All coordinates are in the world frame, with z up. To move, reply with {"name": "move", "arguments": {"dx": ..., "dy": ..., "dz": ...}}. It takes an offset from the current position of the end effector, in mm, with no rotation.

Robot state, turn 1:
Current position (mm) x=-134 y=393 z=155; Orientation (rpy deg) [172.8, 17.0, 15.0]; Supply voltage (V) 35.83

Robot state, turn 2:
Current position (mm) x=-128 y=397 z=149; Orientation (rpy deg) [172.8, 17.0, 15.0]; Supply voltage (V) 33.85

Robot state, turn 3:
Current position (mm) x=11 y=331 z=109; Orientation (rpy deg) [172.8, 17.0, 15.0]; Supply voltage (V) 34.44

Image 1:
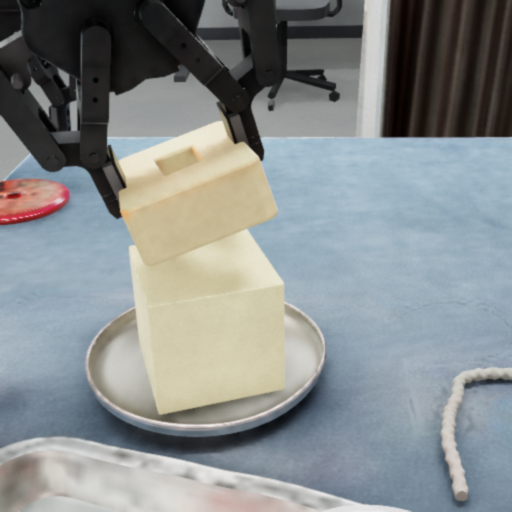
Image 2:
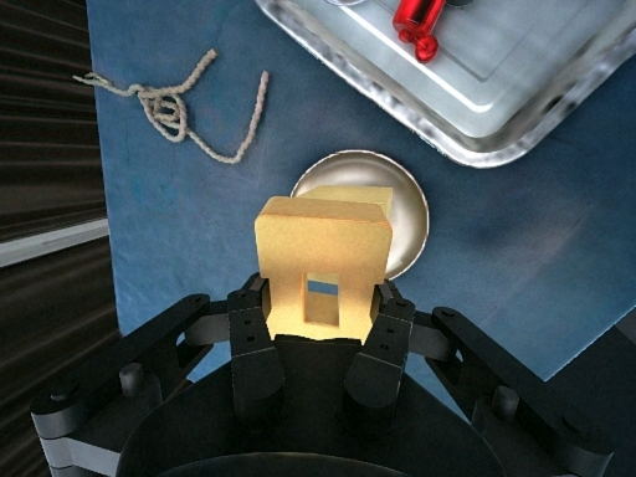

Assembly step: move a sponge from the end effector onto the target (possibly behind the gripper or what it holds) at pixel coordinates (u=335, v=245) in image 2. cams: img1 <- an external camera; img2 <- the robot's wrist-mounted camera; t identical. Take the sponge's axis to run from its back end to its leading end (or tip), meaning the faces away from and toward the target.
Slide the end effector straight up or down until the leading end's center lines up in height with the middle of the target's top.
{"name": "move", "arguments": {"dx": 0, "dy": 0, "dz": -27}}

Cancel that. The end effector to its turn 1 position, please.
{"name": "move", "arguments": {"dx": -145, "dy": 62, "dz": 46}}

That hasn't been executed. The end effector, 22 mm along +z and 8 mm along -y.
{"name": "move", "arguments": {"dx": 0, "dy": -8, "dz": 22}}
